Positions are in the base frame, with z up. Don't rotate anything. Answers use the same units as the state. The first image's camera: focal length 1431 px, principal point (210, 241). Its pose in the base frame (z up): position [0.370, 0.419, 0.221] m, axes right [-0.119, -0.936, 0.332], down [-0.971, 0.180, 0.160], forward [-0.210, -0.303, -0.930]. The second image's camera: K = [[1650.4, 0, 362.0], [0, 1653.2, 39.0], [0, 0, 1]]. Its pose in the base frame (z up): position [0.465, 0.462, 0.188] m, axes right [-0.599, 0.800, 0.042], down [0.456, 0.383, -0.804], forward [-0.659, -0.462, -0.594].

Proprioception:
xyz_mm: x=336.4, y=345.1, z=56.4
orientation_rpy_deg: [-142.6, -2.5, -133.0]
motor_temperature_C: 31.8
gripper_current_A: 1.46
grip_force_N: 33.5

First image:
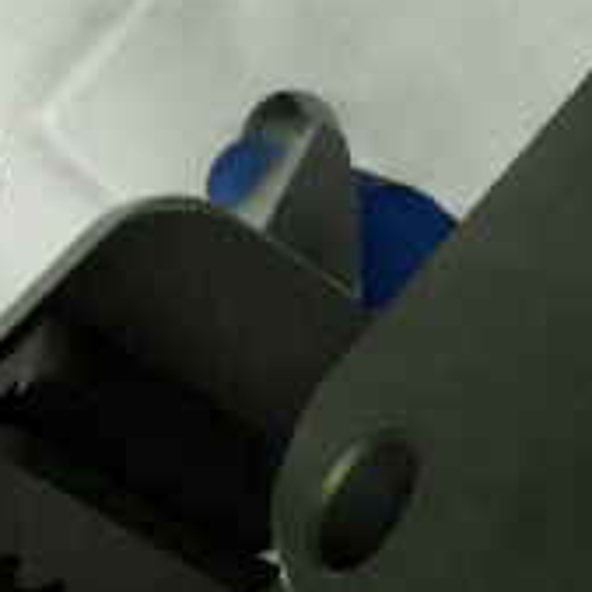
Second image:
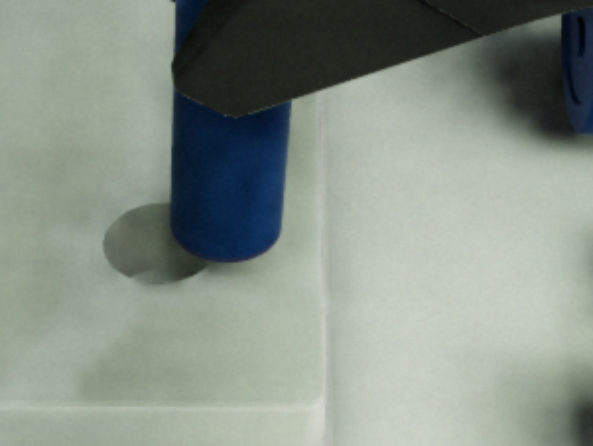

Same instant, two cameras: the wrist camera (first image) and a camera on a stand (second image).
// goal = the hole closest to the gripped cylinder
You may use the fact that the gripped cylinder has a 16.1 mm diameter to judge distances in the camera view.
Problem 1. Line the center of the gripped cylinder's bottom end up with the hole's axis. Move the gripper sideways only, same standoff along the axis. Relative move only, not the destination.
x=4.8, y=-8.3, z=0.0
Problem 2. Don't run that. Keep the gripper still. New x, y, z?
x=336.4, y=345.1, z=56.4
